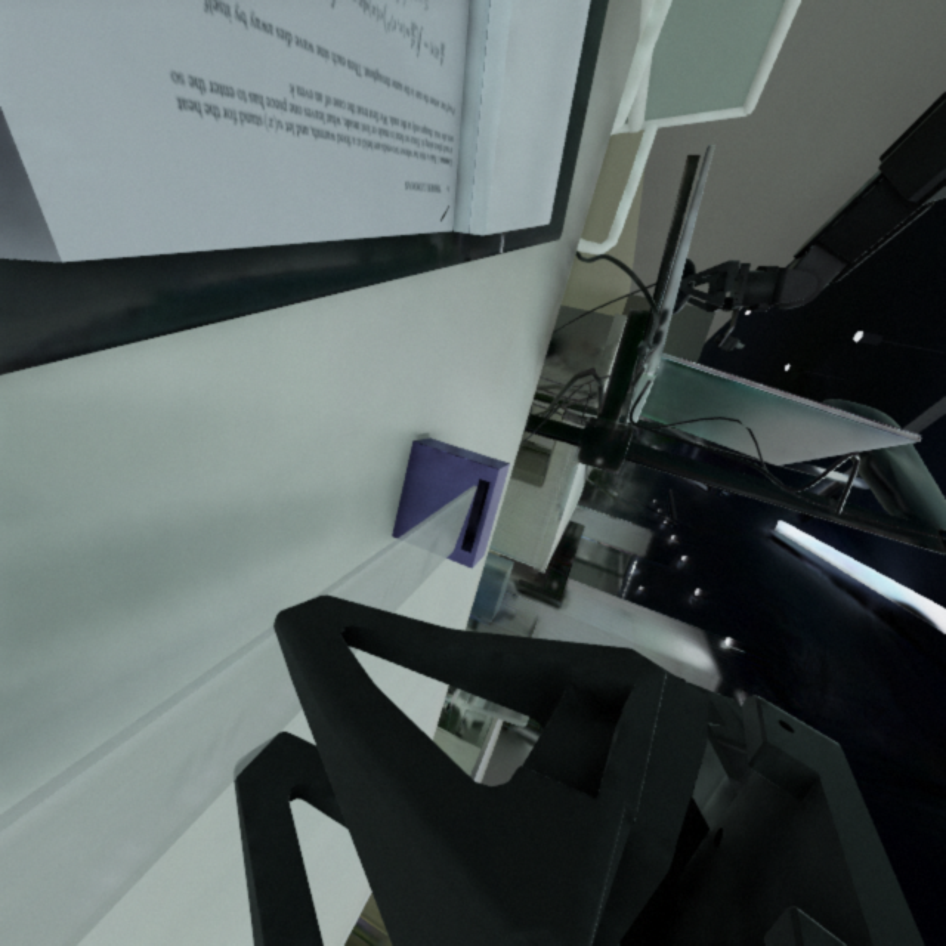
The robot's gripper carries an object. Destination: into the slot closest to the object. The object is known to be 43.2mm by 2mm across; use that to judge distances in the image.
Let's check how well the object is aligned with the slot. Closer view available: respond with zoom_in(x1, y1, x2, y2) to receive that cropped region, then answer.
zoom_in(310, 460, 490, 640)
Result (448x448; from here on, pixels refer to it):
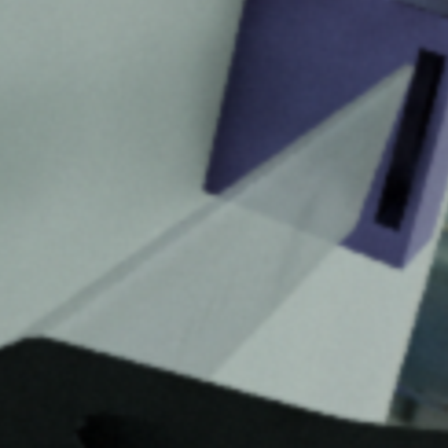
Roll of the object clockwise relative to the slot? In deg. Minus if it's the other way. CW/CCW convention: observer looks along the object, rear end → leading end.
5.6
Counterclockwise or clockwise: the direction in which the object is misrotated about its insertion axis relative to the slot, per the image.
clockwise
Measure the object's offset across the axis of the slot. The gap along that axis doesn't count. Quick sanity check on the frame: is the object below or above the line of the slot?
Above
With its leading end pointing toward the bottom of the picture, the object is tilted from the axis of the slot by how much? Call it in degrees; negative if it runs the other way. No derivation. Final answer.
-1.0
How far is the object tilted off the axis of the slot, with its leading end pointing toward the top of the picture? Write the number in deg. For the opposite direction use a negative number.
1.0
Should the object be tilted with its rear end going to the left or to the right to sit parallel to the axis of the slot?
left
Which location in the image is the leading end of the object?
(380, 147)
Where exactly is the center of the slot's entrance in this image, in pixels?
(409, 141)
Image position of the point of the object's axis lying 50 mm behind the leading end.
(301, 217)
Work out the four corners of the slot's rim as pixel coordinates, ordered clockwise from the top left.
(420, 47), (446, 56), (398, 232), (373, 222)
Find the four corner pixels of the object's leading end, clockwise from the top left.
(406, 63), (414, 67), (354, 227), (347, 223)
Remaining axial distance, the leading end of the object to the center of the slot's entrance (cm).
1.7 cm
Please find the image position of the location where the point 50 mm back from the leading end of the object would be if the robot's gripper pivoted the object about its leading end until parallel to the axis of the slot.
(290, 211)
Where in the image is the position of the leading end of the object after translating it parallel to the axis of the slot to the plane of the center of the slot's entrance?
(403, 130)
